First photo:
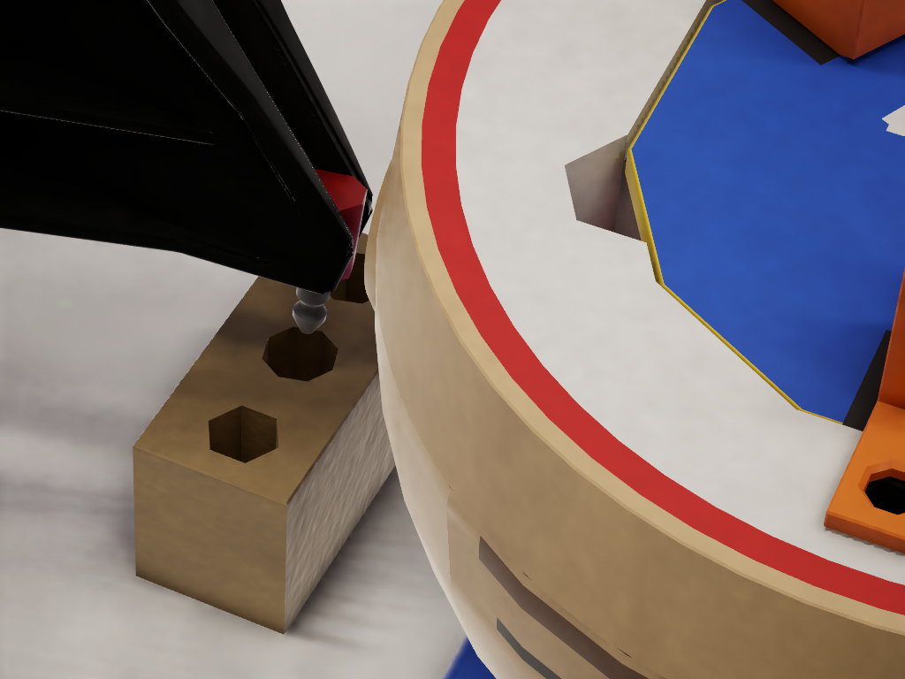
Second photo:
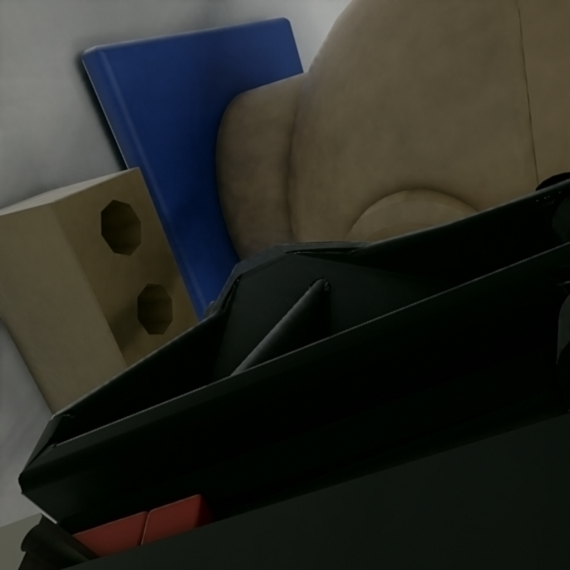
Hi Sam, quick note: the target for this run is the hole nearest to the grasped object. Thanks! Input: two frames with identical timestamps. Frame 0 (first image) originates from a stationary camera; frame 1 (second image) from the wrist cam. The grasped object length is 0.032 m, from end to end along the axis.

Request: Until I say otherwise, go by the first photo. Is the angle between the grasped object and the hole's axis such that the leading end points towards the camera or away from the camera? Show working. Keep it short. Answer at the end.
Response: Leading end at (306, 331)
30 mm back along its center line: (330, 195)
If it were straight, that would be at (310, 208)
The difference has a component of 16.2 px away from the camera
At about 3.96 px/mm, that's 16.2 / 3.96 = 4.1 mm
Its tail end leans asin(4.1 / 30) = 8° that way, so its leading end points towards the camera
Final answer: towards

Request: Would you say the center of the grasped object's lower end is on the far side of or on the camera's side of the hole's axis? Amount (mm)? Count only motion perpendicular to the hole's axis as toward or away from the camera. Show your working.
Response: The first photo: leading end at (306, 331), hole at (300, 353)
The second photo: leading end at (205, 315), hole at (155, 309)
Let g be the gap along the axis, d the offset away from the first photo's camera, and s the offset to the right in the first photo
s ≈ 1.0 mm
In the first photo it looks 4.1 mm out along the axis: 0.7 g + 0.72 d = 4.1
In the second photo it looks 12.3 mm out along the axis: 0.74 g - 0.51 d + 0.43 s = 12.3
Solving: g = 12.0 mm, d = -5.9 mm
Final answer: camera's side, 5.9 mm
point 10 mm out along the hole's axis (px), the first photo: (301, 315)
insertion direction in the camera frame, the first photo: [-0.05, 0.70, 0.71]
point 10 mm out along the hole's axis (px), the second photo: (186, 306)
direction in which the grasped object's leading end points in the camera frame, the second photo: [-0.83, 0.27, 0.48]
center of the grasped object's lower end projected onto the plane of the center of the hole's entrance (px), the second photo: (169, 319)
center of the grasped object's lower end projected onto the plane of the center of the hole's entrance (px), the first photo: (305, 377)

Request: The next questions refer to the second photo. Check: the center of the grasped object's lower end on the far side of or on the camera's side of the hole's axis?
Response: far side

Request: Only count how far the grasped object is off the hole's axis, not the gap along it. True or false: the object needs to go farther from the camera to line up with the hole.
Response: False

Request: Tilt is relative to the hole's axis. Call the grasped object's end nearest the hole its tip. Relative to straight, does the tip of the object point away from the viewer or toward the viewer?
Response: away
